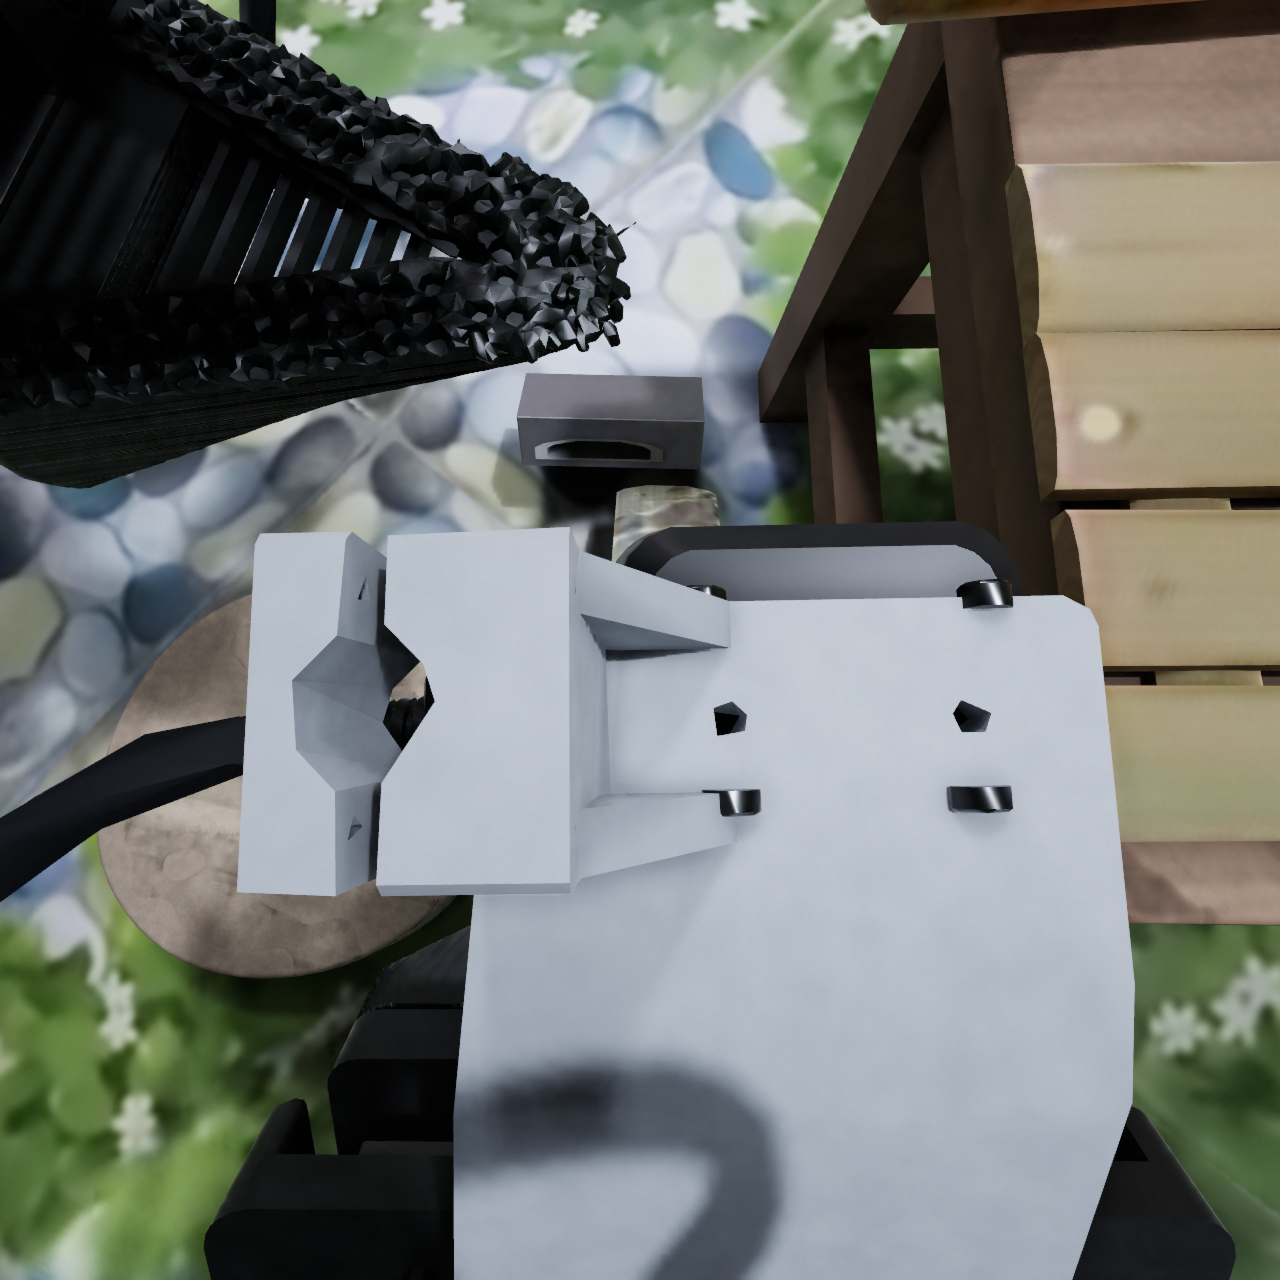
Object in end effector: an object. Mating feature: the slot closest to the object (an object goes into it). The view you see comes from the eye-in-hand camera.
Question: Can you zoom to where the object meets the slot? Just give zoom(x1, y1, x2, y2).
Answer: zoom(510, 220, 940, 650)
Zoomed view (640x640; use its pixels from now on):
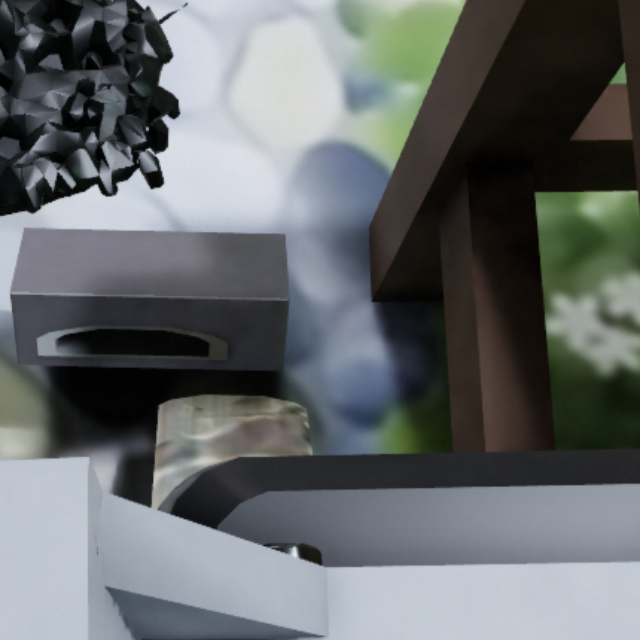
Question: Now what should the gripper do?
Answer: Tilt the object's back end 11° away from the camera, pivoting on its leading end. Shift the object 31.9 mm left and 18.8 mm towards the camera. Then push it straight in.
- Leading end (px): (232, 407)
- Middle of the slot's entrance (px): (132, 342)
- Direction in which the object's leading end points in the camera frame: [0.01, -0.60, 0.80]
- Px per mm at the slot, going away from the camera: 2.8
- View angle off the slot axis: 35°
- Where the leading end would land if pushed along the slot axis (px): (232, 396)
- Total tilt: 11°
